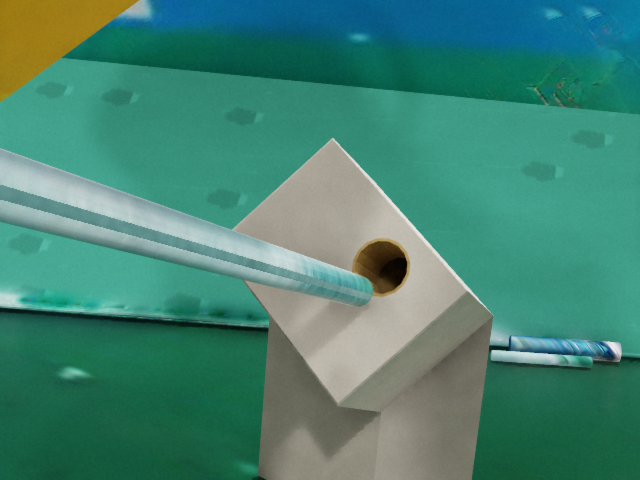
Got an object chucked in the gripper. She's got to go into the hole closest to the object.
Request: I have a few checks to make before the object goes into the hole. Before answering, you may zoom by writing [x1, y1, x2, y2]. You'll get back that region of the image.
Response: [290, 240, 460, 410]
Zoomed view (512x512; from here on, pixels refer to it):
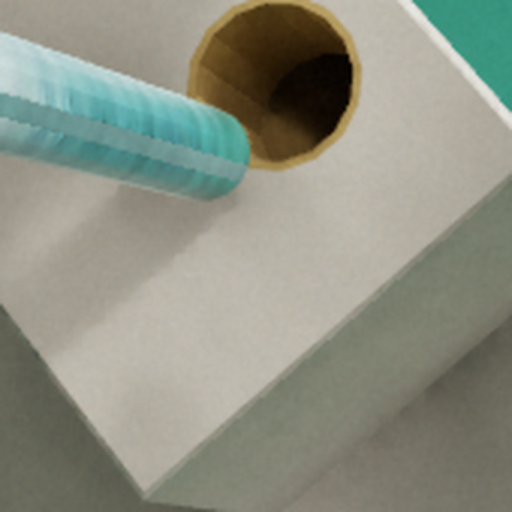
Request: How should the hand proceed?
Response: Swing the object's rear end 4° up in the image, pivoting on its leading end. Move the object 4.6 mm right and 6.2 mm up in the image. Then push it straight in.
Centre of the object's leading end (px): (204, 154)
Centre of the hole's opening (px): (273, 82)
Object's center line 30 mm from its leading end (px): (68, 113)
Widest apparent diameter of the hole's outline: 163 px
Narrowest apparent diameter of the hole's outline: 152 px
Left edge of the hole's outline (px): (194, 87)
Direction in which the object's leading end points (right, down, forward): [0.35, 0.15, 0.93]
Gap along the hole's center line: 3.8 mm
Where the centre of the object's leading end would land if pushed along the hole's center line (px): (218, 162)
